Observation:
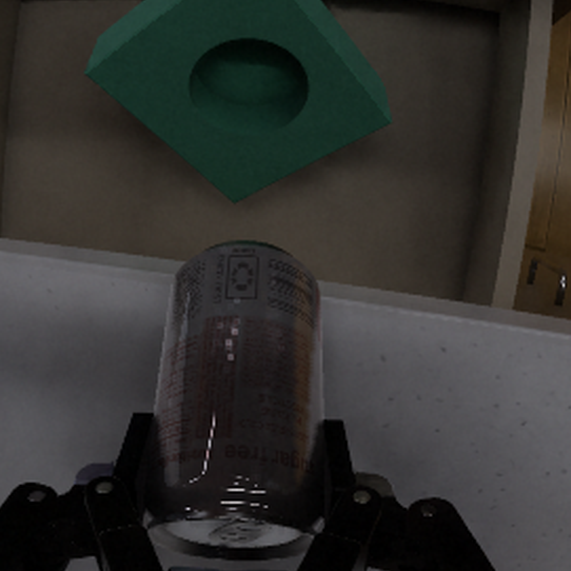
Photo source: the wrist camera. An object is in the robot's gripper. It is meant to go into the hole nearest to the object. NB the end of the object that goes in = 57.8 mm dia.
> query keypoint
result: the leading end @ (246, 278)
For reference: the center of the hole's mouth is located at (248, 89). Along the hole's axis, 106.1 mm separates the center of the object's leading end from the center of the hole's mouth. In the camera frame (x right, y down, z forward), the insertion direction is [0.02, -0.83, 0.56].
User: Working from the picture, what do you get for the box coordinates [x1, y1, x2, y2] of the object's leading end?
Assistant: [187, 238, 306, 312]
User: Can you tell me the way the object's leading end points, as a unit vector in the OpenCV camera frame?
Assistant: [0.03, -0.82, 0.57]
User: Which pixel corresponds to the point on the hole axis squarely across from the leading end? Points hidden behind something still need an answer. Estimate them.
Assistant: (240, 253)
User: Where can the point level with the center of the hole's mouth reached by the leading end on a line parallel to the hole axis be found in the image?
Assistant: (253, 113)
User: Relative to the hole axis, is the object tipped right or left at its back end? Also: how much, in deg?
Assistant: 1 degree left
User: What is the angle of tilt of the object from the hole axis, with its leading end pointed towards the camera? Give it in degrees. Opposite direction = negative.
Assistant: -1
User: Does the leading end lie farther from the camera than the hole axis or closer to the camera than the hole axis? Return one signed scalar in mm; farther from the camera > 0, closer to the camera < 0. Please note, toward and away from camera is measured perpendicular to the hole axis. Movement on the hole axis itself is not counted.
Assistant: 15
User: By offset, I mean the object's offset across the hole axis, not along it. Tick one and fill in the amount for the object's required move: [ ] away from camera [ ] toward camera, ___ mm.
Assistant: Toward camera, 15 mm
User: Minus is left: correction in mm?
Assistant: -3 mm
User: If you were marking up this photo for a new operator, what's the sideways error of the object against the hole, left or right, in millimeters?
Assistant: Right, 3 mm
